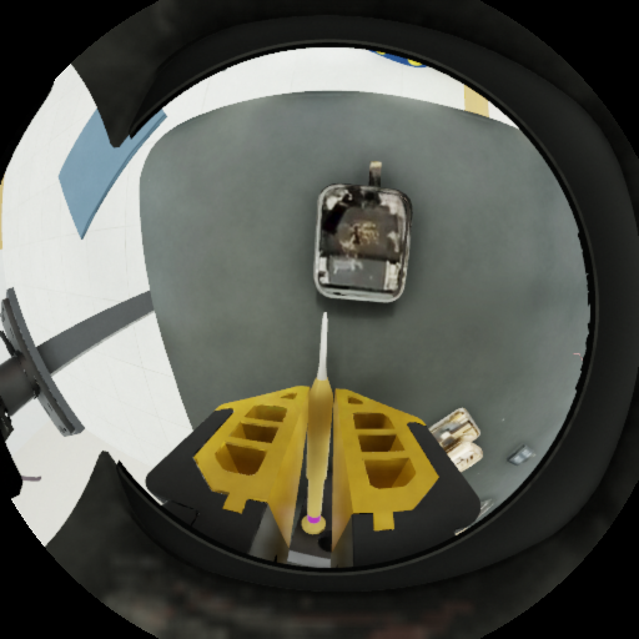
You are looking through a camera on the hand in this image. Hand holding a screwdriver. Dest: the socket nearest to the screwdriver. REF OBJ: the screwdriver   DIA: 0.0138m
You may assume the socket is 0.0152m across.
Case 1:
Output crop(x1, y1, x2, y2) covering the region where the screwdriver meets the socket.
crop(260, 430, 390, 560)
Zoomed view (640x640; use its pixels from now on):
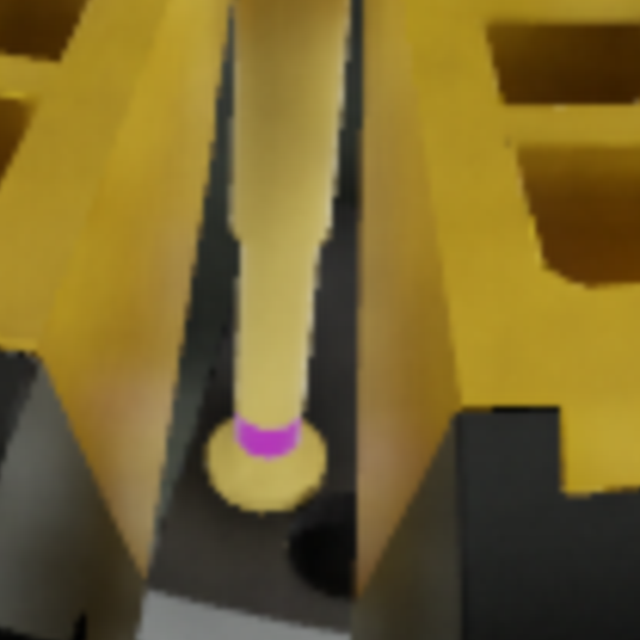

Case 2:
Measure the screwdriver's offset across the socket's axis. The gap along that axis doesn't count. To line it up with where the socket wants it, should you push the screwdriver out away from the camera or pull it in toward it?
Pull in

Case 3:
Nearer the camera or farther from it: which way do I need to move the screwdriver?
Nearer the camera.

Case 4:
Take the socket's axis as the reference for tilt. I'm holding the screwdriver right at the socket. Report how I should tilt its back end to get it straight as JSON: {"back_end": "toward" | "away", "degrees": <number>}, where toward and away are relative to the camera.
{"back_end": "toward", "degrees": 9}

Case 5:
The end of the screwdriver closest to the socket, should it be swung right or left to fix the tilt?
It should be swung left.

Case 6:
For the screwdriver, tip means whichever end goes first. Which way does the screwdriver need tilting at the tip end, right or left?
Left

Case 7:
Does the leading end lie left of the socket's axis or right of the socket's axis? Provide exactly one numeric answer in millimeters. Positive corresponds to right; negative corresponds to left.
-13.1

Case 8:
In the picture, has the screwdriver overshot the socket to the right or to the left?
It has overshot to the left.

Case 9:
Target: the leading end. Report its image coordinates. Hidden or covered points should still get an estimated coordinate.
[265, 470]

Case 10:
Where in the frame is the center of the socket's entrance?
[350, 545]

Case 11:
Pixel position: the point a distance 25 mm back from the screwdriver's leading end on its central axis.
[272, 360]

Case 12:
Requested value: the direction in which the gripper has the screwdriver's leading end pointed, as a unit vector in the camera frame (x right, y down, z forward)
[-0.04, 0.98, 0.19]

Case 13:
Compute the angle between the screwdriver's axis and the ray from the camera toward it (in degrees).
31

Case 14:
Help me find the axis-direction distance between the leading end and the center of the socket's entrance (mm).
3.6

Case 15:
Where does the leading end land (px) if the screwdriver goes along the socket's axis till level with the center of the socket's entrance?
[262, 479]
